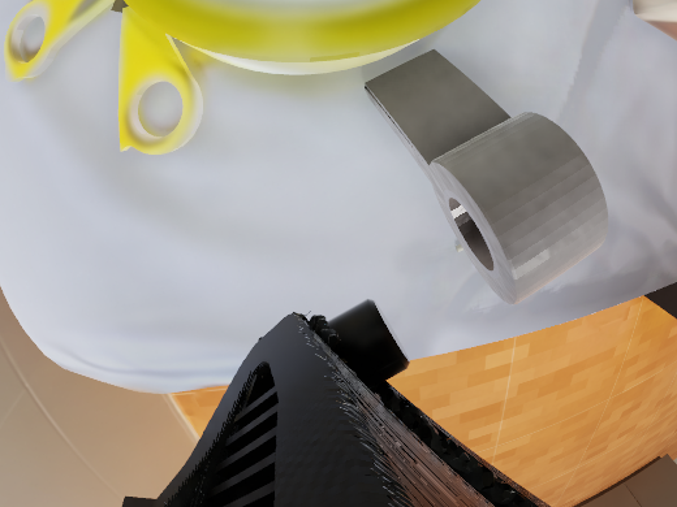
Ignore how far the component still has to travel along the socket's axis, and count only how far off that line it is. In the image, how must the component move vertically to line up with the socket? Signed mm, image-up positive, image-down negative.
+10 mm

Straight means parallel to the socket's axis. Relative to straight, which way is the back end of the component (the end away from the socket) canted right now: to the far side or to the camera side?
Camera side

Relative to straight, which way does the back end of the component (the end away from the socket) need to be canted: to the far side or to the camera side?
Far side

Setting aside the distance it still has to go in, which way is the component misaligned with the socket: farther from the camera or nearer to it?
Nearer

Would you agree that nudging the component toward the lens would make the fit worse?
Yes

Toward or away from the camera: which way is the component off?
Toward the camera
